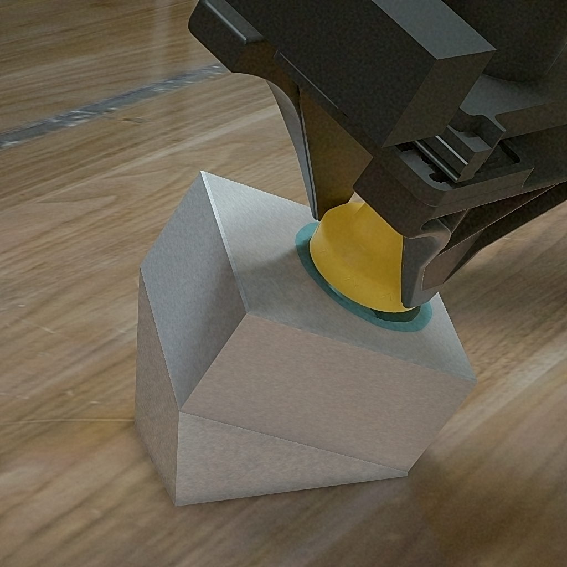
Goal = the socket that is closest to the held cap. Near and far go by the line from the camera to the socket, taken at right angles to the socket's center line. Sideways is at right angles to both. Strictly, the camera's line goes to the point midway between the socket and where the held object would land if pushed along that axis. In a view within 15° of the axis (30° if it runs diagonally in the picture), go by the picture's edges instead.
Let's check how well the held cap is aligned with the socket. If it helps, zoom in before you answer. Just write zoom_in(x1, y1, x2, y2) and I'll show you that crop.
zoom_in(270, 200, 470, 400)
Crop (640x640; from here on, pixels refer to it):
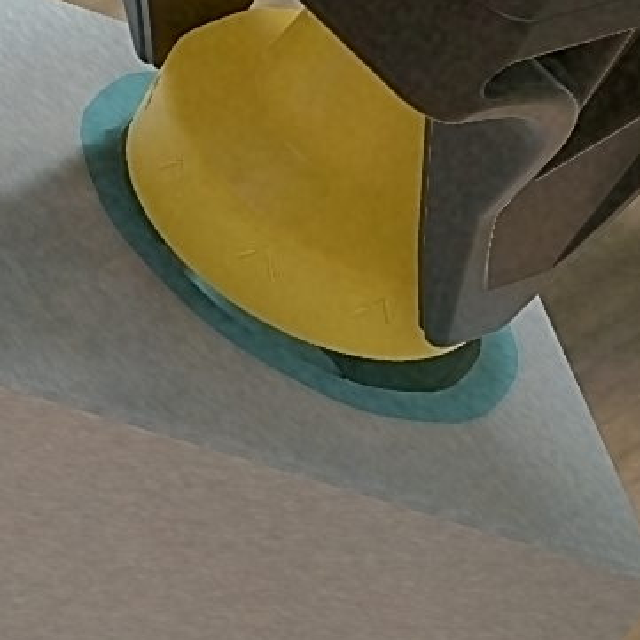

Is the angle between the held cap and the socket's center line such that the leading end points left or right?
Right

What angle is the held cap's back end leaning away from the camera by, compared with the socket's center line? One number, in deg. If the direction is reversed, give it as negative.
-7.1

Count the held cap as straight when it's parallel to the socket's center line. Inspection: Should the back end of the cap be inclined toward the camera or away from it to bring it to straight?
The back end should be inclined 7.1° away from the camera.

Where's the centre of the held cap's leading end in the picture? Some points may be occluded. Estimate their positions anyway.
(310, 216)

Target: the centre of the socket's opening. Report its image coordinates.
(301, 244)

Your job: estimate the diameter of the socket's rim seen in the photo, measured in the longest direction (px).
422

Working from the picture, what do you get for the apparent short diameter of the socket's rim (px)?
191

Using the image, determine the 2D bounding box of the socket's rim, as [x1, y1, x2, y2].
[118, 101, 479, 391]

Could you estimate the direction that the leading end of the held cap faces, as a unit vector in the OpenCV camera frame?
[-0.40, 0.71, 0.58]

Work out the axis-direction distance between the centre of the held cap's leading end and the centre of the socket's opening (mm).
3.2

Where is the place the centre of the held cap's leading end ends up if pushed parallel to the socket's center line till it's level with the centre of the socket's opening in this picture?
(294, 239)

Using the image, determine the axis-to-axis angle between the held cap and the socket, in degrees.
8.2
